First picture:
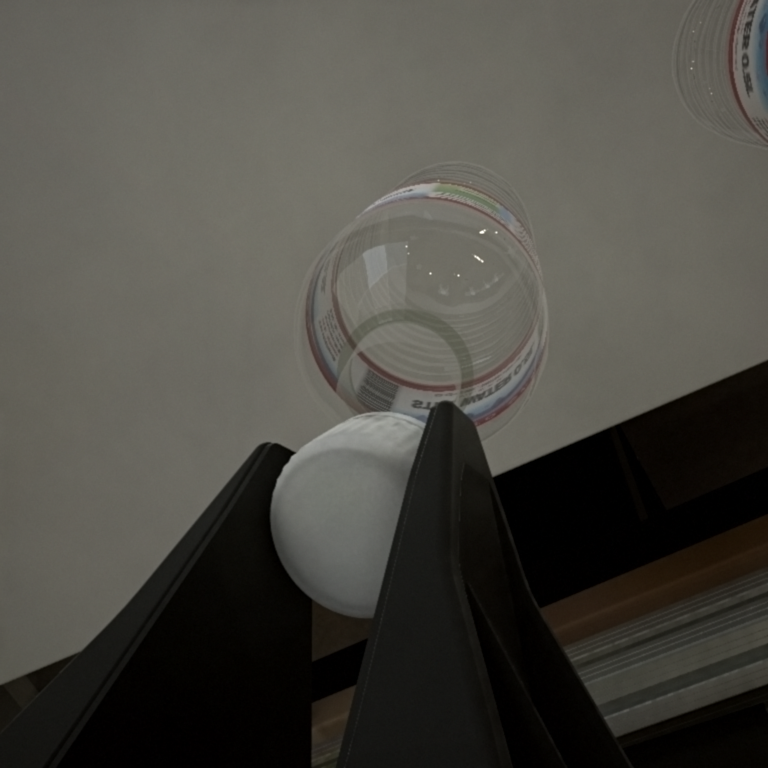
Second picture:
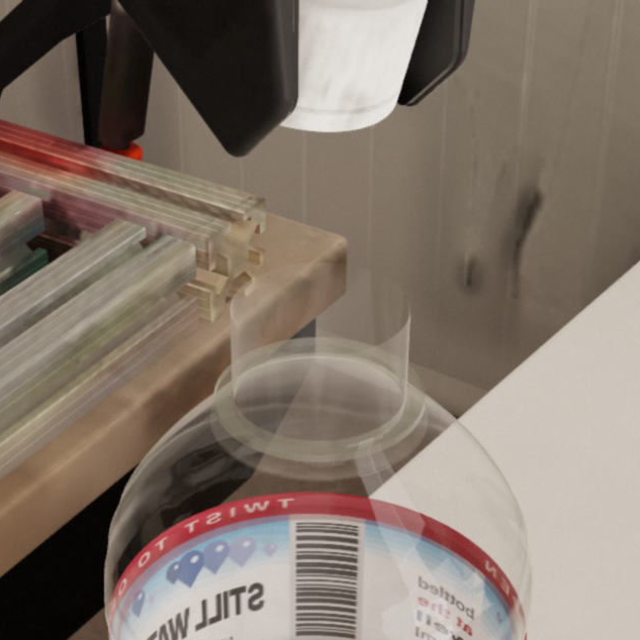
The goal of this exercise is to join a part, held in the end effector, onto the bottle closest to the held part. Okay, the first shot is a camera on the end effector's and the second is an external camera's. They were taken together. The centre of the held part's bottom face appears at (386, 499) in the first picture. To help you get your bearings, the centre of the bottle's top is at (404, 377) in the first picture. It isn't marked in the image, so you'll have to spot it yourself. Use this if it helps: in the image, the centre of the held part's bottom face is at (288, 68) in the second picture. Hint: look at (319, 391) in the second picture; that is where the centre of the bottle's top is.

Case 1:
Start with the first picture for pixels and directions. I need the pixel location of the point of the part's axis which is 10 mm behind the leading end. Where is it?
(365, 518)

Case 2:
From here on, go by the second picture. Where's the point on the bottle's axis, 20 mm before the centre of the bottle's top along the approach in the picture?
(319, 266)

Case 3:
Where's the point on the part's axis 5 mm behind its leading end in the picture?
(298, 32)

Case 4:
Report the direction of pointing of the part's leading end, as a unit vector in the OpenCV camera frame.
[-0.21, 0.72, 0.66]

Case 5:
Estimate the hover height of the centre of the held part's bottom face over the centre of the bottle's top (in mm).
47.3 mm

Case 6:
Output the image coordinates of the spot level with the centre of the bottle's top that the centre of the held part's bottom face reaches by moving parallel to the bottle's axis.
(290, 383)

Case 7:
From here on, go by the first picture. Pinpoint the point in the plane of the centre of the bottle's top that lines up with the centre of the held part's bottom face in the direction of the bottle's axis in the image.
(417, 393)

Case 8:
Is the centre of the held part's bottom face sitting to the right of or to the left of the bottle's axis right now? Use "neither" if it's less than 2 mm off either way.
Right

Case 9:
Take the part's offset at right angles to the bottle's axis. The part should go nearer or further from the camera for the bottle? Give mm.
Nearer, 2.7 mm.

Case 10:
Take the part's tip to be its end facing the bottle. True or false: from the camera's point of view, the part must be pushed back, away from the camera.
False

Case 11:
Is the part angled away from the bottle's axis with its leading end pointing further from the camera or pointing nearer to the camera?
Further

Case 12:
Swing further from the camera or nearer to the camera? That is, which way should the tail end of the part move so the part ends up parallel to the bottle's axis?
Further
